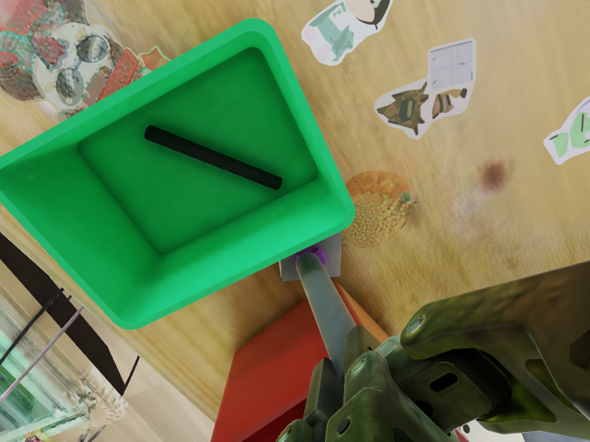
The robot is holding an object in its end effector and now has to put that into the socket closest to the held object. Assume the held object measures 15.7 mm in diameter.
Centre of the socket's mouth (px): [310, 259]
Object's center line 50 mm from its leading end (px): [325, 301]
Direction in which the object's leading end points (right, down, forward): [-0.15, -0.28, 0.95]
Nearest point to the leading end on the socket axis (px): [312, 265]
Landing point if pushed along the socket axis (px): [305, 257]
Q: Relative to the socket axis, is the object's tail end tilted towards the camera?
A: Yes
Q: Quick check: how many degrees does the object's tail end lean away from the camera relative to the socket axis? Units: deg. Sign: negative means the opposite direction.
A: -5.9
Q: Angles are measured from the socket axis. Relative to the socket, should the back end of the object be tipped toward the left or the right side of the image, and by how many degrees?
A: Toward the left side, 3.7 degrees
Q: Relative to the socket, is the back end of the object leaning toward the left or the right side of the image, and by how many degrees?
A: Toward the right side, 3.7 degrees
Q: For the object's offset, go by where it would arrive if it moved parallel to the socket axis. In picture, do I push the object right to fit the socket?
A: Yes
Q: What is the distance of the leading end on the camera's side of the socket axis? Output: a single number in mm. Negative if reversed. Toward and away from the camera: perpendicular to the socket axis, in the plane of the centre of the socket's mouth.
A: 3.1
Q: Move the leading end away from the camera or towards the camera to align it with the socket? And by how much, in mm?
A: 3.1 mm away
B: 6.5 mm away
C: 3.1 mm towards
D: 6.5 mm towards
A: A
